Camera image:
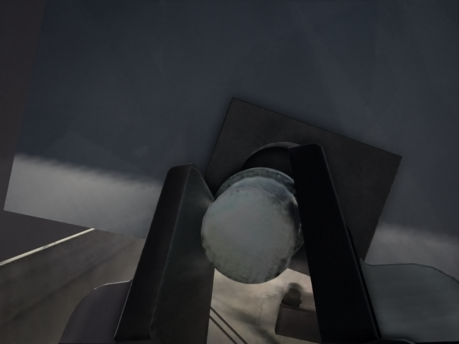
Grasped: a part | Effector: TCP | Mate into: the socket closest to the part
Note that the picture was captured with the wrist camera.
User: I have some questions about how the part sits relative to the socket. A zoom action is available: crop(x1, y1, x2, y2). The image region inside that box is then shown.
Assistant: crop(160, 110, 380, 330)
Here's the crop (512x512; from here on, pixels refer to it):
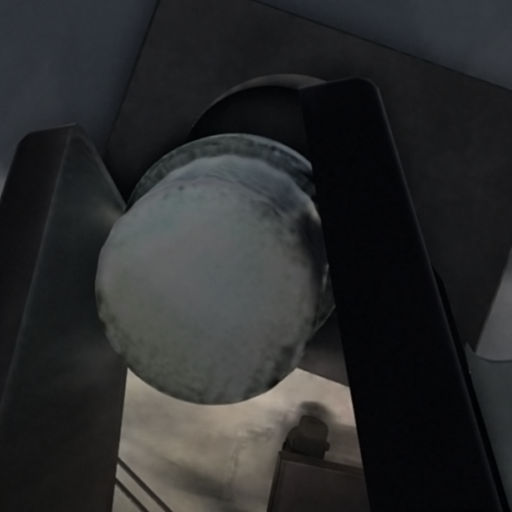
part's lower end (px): (236, 238)
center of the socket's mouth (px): (286, 183)
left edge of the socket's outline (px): (176, 183)
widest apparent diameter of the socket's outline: 220 px
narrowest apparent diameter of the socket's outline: 217 px
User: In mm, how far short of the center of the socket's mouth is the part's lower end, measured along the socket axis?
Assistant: Unclear when looking along the axis: probably 1 to 12 mm. A look from the side would help.
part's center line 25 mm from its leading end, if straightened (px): (262, 277)
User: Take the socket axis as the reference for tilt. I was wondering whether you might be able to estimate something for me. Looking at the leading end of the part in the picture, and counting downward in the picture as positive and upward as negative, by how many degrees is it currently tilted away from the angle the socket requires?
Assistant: -4.1°
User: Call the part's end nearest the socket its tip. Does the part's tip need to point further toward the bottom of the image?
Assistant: Yes
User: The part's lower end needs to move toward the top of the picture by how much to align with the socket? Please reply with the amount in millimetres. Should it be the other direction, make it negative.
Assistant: 6.4
